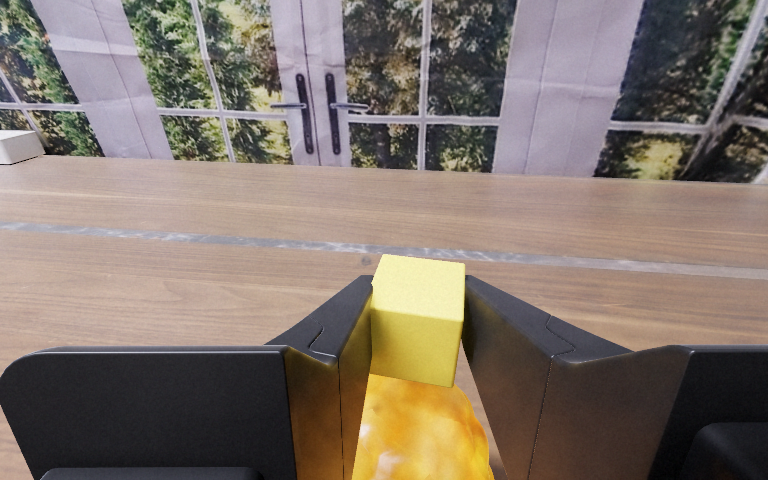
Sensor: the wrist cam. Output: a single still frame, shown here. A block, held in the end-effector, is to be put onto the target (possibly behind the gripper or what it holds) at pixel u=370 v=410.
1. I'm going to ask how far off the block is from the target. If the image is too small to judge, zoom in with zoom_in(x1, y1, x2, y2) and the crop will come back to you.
zoom_in(260, 230, 510, 480)
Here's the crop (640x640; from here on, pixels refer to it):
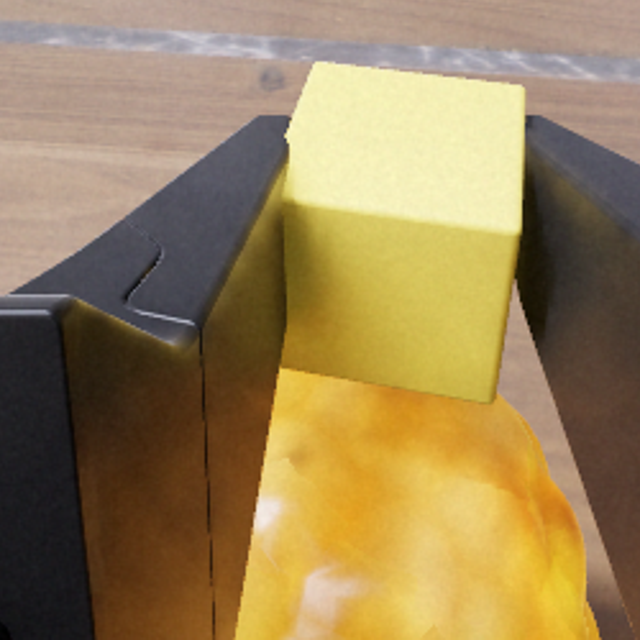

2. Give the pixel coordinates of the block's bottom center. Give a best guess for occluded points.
(393, 302)

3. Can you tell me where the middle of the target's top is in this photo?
(283, 462)

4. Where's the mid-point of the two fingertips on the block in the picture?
(381, 159)

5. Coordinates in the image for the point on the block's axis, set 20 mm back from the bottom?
(402, 168)

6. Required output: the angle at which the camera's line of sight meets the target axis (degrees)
36°

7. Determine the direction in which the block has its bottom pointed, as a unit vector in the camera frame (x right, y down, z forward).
[-0.01, 0.86, 0.50]

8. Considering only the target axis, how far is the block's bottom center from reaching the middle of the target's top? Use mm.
11.3 mm

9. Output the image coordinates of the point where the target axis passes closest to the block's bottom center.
(280, 394)

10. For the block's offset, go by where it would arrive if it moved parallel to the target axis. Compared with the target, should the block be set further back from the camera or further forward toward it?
Further forward

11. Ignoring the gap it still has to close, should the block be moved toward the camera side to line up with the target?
Yes

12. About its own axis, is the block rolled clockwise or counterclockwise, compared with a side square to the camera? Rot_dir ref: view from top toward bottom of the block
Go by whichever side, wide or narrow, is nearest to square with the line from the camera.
clockwise

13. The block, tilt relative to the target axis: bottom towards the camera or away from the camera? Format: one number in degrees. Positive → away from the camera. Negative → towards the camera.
1

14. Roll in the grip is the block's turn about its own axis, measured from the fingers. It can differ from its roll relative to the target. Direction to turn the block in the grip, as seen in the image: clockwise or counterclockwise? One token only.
counterclockwise

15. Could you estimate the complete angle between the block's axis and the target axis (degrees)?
1°
